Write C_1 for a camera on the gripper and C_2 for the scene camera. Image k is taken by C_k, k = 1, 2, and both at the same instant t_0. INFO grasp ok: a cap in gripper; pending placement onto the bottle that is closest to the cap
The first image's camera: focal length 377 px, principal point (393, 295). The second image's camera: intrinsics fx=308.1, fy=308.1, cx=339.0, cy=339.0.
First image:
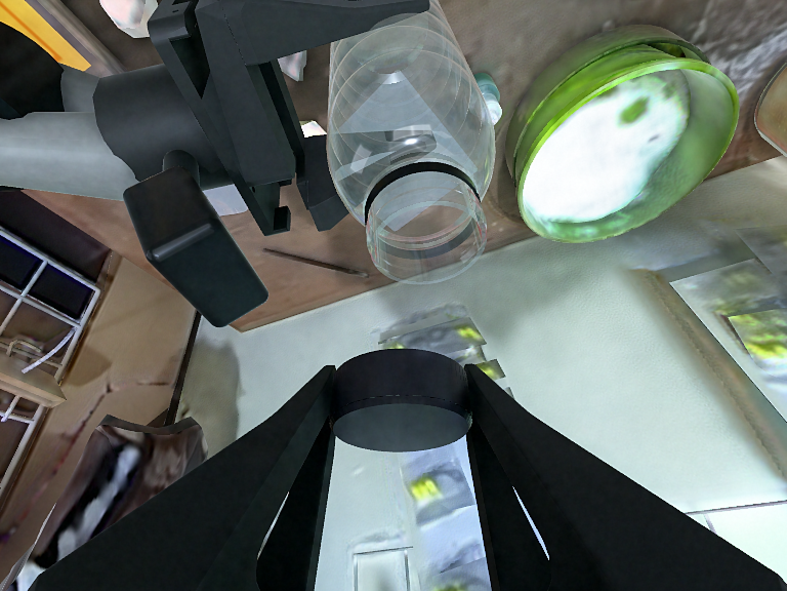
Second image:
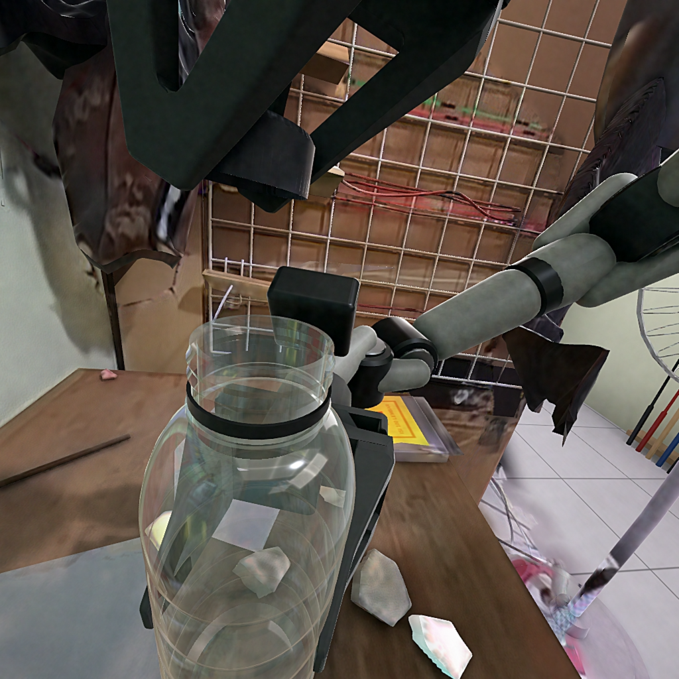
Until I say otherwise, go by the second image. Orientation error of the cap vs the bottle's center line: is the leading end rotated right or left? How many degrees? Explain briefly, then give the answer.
Leading end at (235, 182)
10 mm back along its center line: (238, 139)
If it were straight, that would be at (236, 138)
The difference has a component of 2.8 px right
At about 4.25 px/mm, that's 2.8 / 4.25 = 0.7 mm
Its rear end leans asin(0.7 / 10) = 4° that way, so its leading end points left
Answer: left, 4°

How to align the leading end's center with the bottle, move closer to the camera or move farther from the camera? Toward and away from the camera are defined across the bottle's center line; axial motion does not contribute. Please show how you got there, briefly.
The second image: leading end at (235, 182), bottle at (266, 338)
The first image: leading end at (399, 383), bottle at (428, 248)
Let g be the gap along the axis, d the offset away from the second image's camera, and s the offset to the right in the second image
s ≈ -9.4 mm
In the second image it looks 40.6 mm out along the axis: 0.92 g + 0.4 d + 0.02 s = 40.6
In the first image it looks -15.2 mm across the axis (right is positive): -0.95 d - 0.31 s = -15.2
Solving: g = 36.0 mm, d = 19.1 mm
Answer: closer

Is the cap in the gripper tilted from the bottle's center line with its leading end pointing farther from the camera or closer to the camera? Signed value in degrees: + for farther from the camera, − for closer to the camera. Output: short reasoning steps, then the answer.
If it were straight, the cap would be seen about 92° from end-on
It's seen about 94° from end-on
Its rear end leans 94 - 92 = 2° farther from the camera, so its leading end points closer to the camera
Answer: -2

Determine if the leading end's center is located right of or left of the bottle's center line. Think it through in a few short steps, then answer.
Leading end at (235, 182), bottle at (266, 338)
Gap along the axis ≈ 36.2 mm
Pushed straight on, it lands at (232, 312)
Its miss has a component of 34.3 px left
Scale that way ≈ 3.64 px/mm
Offset = 34.3 / 3.64 = 9.4 mm
Answer: left

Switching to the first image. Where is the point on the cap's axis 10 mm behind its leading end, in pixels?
(400, 416)

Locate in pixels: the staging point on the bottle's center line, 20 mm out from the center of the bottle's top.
(437, 299)

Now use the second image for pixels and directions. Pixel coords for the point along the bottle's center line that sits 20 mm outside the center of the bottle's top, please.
(271, 261)

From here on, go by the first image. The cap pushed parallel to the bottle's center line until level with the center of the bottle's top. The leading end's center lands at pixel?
(390, 285)

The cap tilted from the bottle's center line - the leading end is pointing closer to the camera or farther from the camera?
farther

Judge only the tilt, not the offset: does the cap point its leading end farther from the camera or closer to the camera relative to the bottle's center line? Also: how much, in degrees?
farther, 2°

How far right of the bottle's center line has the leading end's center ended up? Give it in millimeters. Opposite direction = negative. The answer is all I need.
-14.0
